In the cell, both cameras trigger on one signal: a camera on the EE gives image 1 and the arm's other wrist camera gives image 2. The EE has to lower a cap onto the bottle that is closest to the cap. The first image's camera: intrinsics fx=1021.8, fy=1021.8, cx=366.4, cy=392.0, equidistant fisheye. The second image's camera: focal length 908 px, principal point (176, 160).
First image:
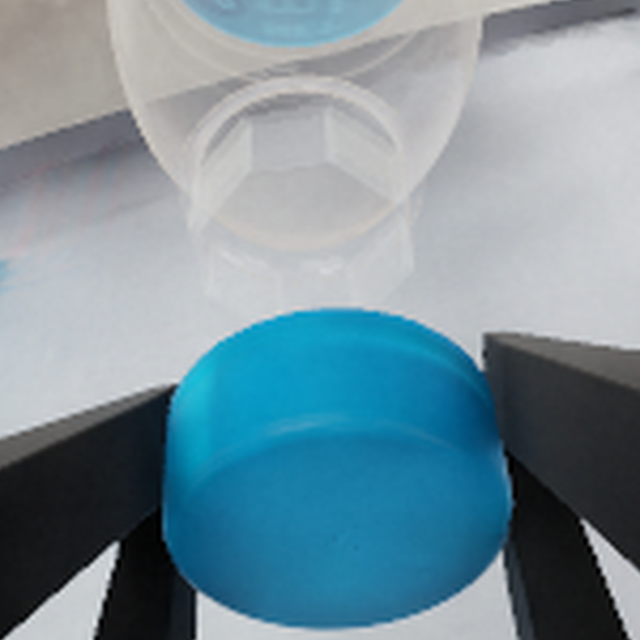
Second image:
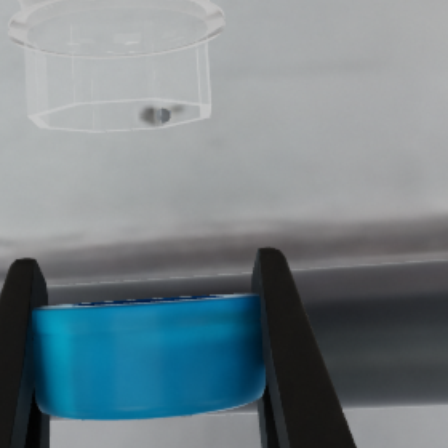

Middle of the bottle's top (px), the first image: (303, 248)
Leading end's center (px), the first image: (332, 430)
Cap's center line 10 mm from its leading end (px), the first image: (337, 508)
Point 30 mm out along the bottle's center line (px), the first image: (311, 441)
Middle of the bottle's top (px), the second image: (122, 116)
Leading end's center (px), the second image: (146, 300)
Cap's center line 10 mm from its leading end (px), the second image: (150, 372)
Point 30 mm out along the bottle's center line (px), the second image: (133, 330)
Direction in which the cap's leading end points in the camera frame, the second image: [-0.06, -0.99, 0.13]
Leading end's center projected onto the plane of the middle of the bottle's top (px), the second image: (136, 119)
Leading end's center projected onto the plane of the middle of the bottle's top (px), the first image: (322, 266)
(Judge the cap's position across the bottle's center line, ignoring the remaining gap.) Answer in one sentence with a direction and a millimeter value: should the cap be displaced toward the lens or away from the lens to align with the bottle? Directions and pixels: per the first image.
It should be displaced 2.8 mm toward the lens.
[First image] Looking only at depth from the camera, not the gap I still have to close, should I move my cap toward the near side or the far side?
Toward the near side.
